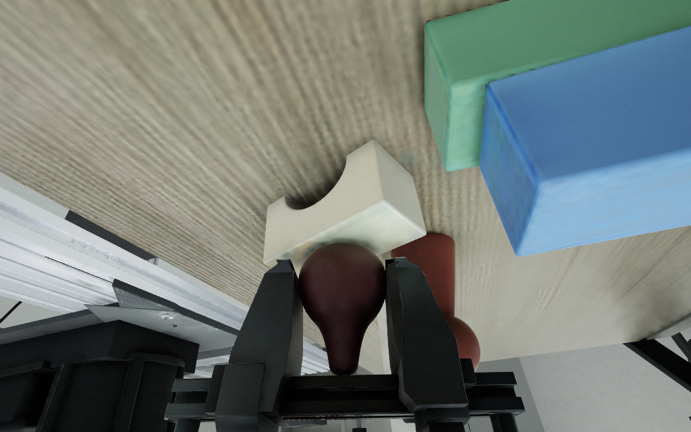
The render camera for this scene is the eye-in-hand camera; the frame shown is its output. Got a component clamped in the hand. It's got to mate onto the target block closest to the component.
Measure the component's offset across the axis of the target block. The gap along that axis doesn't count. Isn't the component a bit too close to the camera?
No

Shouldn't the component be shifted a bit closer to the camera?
Yes

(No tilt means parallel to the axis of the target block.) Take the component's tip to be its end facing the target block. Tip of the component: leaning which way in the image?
Right

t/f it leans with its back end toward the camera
true

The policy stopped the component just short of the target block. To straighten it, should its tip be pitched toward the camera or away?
Its tip should be pitched toward the camera.

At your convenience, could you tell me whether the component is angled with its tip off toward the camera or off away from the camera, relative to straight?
Away
